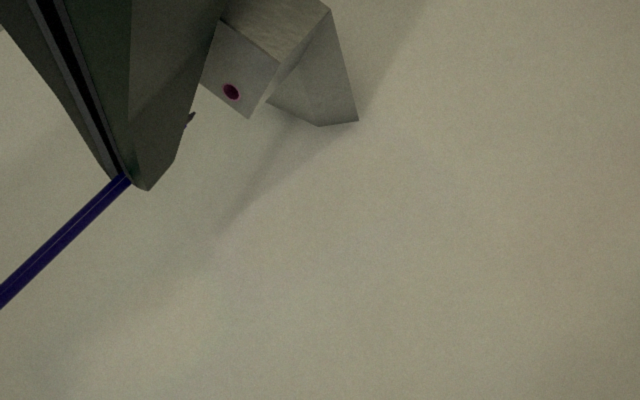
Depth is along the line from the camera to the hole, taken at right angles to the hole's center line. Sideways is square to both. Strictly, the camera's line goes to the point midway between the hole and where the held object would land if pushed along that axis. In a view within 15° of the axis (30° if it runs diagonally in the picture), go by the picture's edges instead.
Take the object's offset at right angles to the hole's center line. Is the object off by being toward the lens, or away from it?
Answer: Away from the lens, 5.7 mm.

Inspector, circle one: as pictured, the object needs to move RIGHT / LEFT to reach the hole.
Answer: Right

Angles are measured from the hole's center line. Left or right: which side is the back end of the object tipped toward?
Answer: Left
